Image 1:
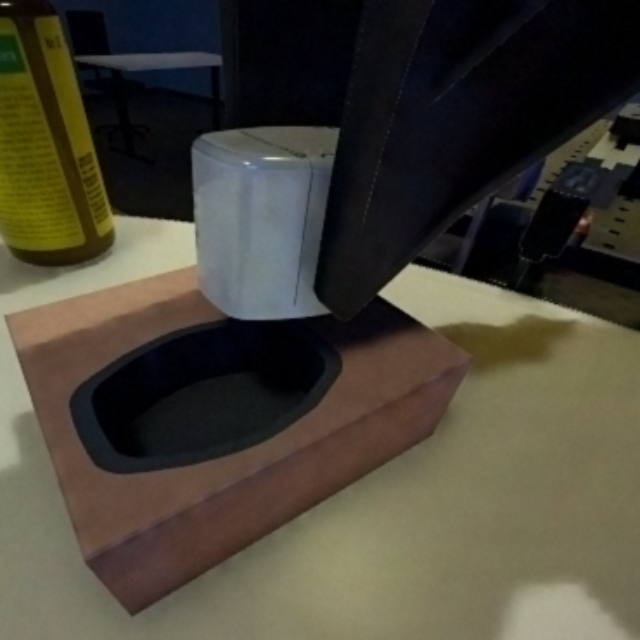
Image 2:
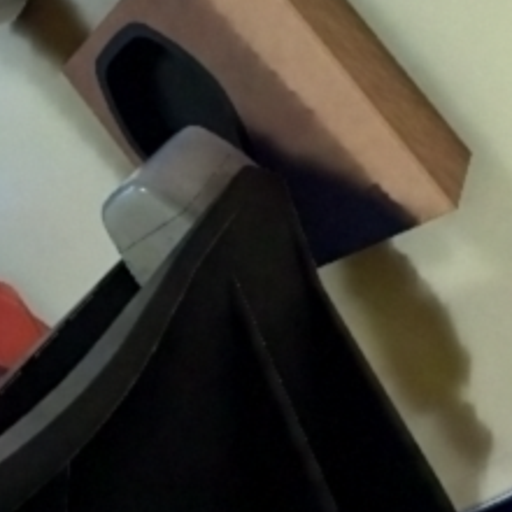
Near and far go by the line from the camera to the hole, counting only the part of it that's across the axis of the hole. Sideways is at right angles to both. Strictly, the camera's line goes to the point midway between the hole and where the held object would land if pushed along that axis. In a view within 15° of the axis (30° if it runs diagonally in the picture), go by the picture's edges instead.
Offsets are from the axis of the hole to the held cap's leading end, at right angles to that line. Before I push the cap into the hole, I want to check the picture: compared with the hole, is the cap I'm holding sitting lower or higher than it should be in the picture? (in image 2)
lower
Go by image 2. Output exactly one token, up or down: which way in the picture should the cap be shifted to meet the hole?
up
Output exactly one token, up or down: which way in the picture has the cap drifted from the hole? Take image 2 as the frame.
down
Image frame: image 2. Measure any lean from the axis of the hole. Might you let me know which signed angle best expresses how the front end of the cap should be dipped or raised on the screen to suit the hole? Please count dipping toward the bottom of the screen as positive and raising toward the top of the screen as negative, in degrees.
+4°
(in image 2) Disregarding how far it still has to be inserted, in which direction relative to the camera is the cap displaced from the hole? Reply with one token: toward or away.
toward
